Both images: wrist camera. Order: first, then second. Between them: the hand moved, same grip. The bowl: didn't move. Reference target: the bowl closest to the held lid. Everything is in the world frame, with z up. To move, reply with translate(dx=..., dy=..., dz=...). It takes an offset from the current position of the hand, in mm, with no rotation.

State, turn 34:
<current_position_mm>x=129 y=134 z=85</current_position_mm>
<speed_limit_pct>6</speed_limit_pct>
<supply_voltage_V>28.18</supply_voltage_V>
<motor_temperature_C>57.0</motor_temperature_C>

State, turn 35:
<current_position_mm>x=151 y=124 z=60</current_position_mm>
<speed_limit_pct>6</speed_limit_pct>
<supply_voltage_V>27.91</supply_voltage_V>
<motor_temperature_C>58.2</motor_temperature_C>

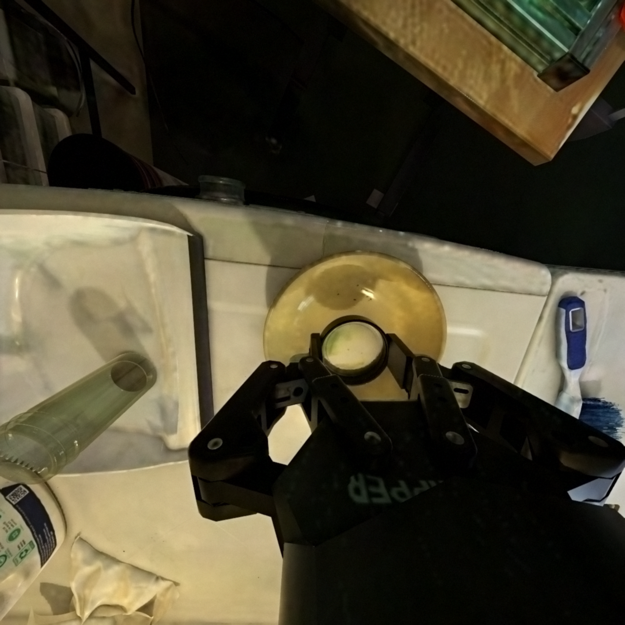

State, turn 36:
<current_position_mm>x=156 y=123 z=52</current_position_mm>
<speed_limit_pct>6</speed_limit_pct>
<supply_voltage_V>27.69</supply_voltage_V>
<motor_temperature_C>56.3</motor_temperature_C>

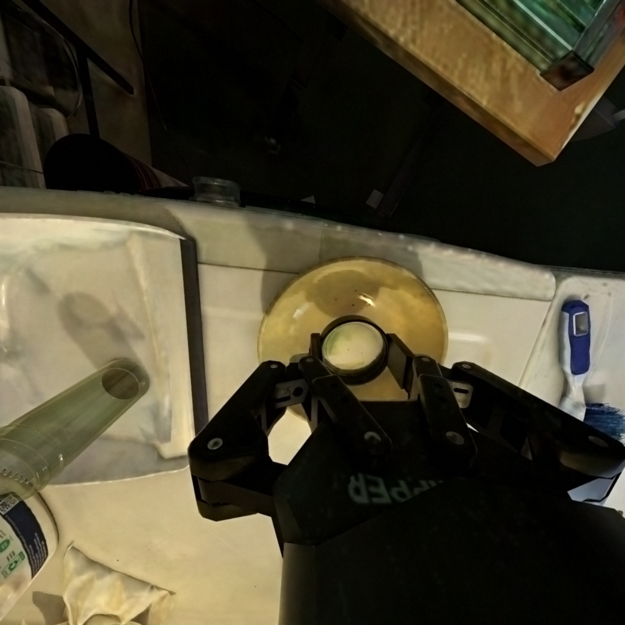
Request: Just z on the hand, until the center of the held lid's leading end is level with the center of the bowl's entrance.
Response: translate(dx=0, dy=0, dz=-2)
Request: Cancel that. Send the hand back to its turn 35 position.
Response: translate(dx=-5, dy=1, dz=8)
